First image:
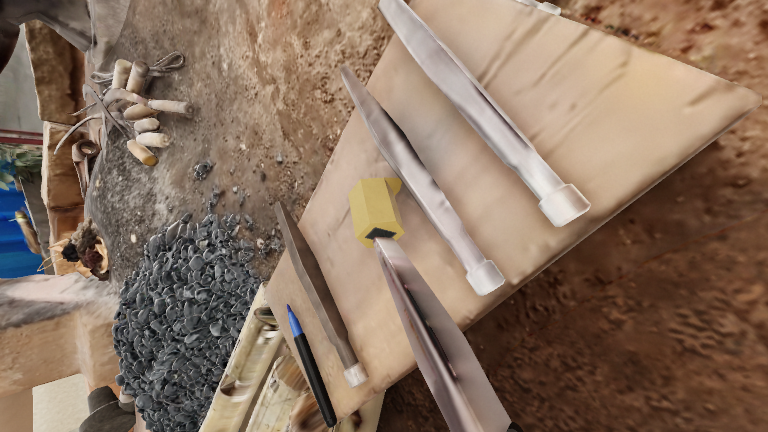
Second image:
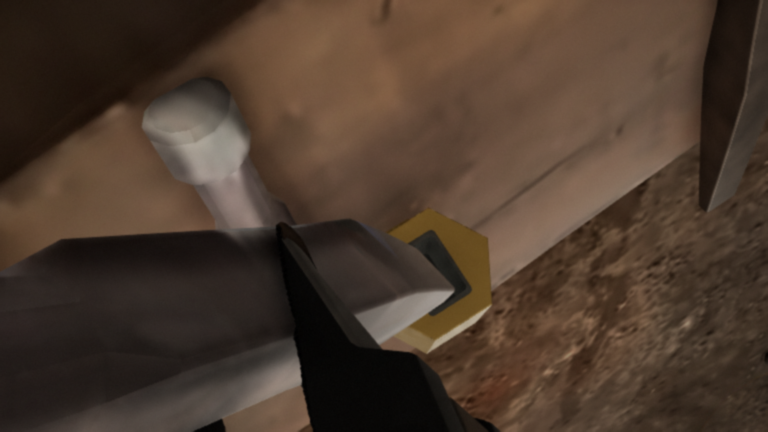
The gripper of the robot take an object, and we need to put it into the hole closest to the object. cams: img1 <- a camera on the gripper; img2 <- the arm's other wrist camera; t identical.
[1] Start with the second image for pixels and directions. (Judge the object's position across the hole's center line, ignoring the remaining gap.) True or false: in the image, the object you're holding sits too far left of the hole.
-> True

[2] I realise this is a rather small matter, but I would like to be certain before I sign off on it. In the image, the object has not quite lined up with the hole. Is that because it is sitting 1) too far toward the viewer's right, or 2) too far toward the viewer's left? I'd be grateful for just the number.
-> 2

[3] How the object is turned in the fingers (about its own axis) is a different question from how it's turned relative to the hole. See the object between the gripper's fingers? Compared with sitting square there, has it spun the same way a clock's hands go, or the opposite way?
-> It has spun the opposite way to a clock's hands, by 10°.

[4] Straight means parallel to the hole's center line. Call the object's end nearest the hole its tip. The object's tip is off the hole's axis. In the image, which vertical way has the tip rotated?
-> Up

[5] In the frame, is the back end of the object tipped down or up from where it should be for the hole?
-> down

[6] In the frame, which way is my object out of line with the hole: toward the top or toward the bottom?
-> bottom

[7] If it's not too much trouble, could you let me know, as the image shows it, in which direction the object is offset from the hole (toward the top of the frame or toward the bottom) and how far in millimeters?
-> Toward the bottom of the frame, 1.6 mm

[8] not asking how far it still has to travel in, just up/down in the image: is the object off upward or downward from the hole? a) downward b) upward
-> a

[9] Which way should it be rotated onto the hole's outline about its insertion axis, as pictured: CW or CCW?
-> CW

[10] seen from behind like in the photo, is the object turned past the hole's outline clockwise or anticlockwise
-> anticlockwise

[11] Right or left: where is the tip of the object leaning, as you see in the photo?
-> right
